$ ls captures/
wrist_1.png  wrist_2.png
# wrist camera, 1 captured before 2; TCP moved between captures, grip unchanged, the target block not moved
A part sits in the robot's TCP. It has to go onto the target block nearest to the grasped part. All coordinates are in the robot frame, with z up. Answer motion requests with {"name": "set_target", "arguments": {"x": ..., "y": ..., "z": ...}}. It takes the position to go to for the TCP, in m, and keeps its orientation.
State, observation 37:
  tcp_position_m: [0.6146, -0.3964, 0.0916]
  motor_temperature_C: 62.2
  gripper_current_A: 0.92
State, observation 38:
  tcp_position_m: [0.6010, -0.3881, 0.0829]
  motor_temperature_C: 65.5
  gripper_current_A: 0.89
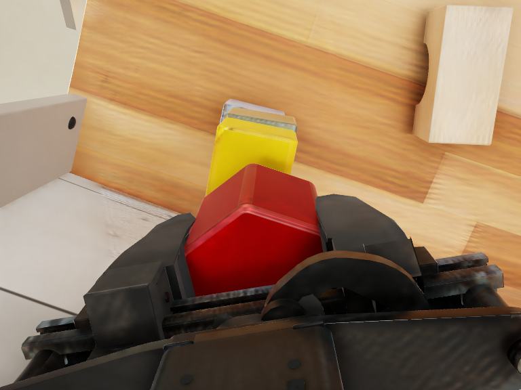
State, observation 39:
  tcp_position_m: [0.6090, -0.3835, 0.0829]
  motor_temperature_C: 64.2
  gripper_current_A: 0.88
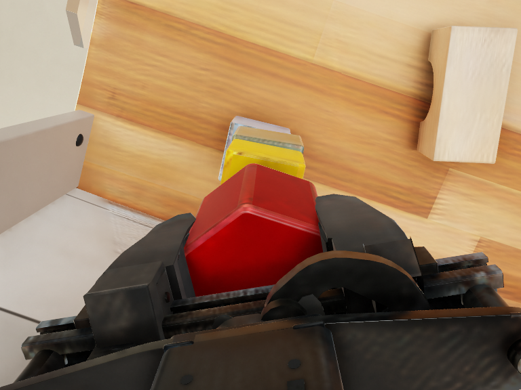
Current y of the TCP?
-0.3835 m
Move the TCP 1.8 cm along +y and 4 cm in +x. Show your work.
Now at [0.6090, -0.3835, 0.0829]
Move by [0.0400, 0.0180, 0.0000]
x: 0.6090 + 0.0400 = 0.6490
y: -0.3835 + 0.0180 = -0.3655
z: 0.0829 + 0.0000 = 0.0829
=> {"name": "set_target", "arguments": {"x": 0.6490, "y": -0.3655, "z": 0.0829}}
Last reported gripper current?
0.88 A
